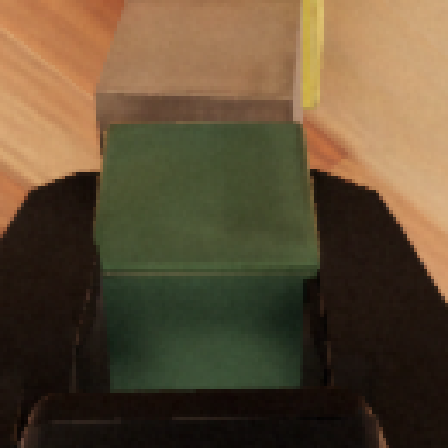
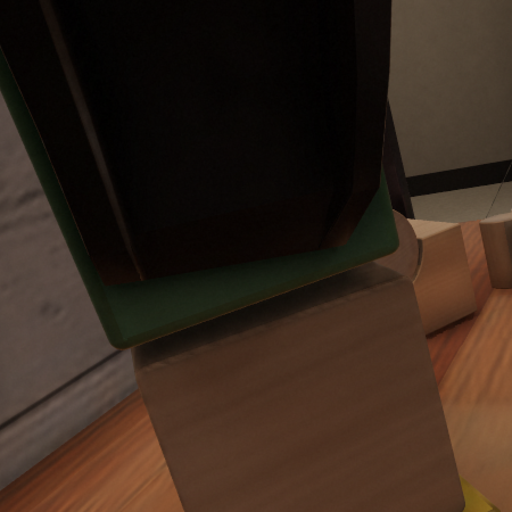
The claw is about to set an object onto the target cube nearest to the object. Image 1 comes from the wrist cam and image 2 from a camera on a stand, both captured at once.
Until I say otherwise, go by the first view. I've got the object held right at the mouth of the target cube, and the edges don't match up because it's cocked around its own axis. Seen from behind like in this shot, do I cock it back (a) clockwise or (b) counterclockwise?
b
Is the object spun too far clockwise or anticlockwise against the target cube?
clockwise
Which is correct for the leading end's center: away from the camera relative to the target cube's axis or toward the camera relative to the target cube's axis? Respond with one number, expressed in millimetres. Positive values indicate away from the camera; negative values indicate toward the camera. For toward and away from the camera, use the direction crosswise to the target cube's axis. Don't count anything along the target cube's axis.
0.1
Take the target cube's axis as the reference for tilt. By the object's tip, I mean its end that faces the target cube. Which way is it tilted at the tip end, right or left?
left
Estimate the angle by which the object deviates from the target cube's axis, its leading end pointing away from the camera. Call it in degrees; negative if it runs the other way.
-1
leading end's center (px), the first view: (205, 194)
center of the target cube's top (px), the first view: (196, 173)
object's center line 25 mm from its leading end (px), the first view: (206, 329)
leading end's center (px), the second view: (240, 260)
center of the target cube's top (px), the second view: (250, 288)
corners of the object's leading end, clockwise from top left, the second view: (106, 265), (321, 195), (406, 254), (114, 359)
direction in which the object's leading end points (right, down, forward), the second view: [0.21, 0.89, 0.40]
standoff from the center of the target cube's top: 4.0 mm
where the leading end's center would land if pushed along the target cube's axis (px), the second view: (250, 293)
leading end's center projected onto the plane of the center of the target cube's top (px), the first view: (208, 176)
